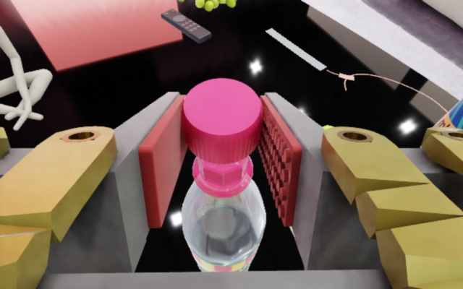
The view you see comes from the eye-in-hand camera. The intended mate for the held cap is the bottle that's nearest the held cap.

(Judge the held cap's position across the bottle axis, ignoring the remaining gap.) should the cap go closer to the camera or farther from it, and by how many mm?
farther from the camera, 4 mm
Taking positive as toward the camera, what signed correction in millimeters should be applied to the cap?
-4 mm
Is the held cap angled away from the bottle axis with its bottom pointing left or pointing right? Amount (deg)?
0°
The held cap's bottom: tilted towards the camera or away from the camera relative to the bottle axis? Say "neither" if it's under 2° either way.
neither
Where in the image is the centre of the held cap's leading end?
(222, 131)
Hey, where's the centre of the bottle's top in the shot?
(222, 151)
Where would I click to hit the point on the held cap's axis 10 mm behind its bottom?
(222, 115)
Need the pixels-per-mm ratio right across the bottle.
2.1
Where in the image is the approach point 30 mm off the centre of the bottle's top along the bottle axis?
(221, 108)
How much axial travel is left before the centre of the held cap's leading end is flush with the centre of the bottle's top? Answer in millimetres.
20 mm
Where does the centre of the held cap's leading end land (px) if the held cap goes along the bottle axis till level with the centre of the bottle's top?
(222, 157)
